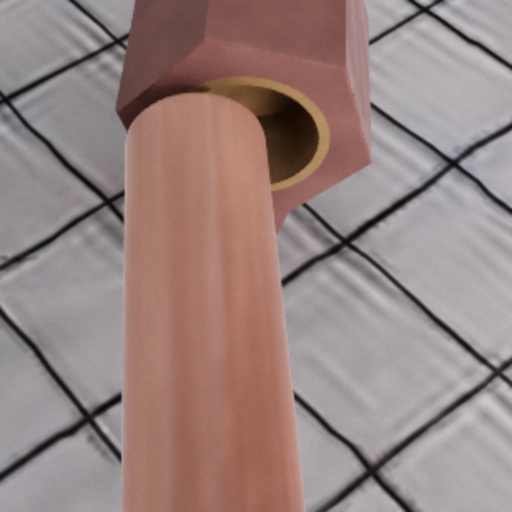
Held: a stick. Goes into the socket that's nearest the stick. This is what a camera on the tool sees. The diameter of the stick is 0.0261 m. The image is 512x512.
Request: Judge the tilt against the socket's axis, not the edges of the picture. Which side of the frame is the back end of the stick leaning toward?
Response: Right
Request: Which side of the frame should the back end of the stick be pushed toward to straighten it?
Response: Left
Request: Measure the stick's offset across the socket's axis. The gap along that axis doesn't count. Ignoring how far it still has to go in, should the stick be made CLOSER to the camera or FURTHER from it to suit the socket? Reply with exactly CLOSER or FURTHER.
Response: FURTHER
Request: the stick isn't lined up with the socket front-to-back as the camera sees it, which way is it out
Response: forward, toward the camera
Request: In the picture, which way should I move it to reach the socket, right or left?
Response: right
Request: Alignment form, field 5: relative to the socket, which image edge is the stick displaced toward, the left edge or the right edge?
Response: Left edge
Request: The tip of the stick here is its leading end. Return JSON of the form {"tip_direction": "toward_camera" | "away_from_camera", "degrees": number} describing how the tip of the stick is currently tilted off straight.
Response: {"tip_direction": "away_from_camera", "degrees": 2}
